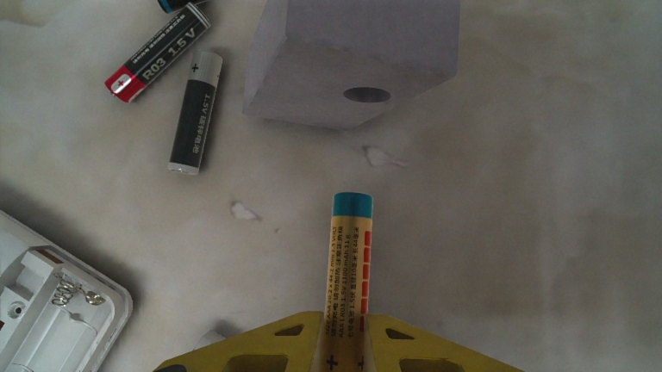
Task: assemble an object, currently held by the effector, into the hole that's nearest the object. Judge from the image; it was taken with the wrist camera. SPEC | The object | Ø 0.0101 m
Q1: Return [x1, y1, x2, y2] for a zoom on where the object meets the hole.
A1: [150, 0, 520, 370]
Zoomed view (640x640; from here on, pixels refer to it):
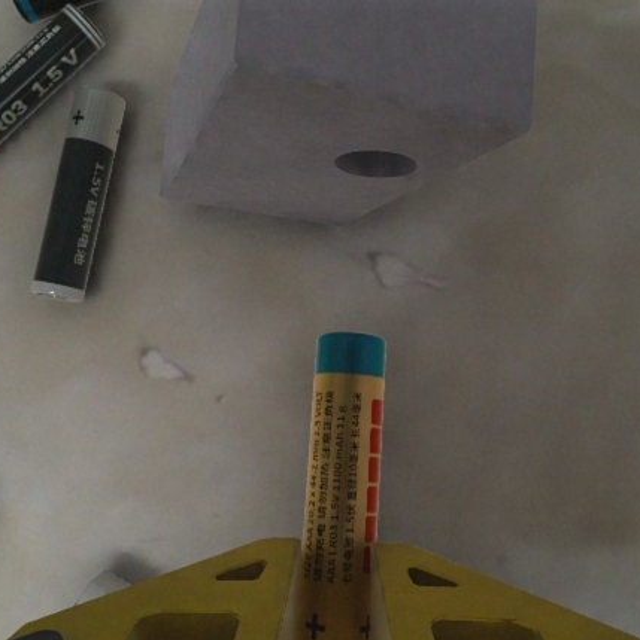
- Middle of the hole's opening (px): (375, 165)
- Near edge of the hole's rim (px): (376, 150)
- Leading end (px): (351, 335)
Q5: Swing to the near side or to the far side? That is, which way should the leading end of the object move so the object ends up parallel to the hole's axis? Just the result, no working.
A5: Near side
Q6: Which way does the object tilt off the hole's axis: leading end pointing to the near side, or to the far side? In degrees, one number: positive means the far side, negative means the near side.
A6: 6.0
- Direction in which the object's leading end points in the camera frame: [0.07, -0.98, 0.19]
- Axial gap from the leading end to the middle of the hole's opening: 25.0 mm
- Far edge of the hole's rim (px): (374, 177)
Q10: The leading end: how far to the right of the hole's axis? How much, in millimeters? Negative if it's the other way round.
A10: -1.7
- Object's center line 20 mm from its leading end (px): (343, 475)
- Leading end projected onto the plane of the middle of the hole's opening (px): (363, 168)
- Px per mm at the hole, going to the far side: 2.2
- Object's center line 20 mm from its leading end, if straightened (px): (342, 473)
